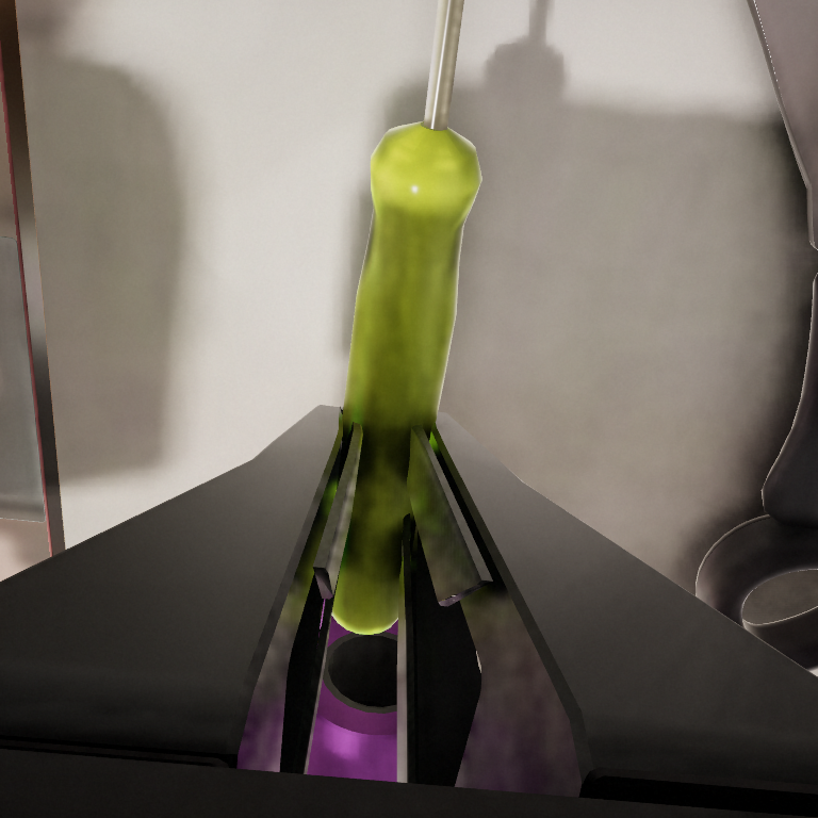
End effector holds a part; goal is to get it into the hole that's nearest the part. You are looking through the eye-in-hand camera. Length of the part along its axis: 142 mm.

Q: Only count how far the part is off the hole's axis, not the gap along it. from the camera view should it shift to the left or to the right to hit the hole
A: to the right
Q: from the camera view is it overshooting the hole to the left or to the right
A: to the left
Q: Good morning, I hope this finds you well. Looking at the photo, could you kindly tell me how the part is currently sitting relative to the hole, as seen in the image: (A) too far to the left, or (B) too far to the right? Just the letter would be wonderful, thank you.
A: A
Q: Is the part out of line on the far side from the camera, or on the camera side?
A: On the camera side, 7 mm.
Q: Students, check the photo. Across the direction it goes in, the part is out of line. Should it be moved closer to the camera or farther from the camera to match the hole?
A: Farther
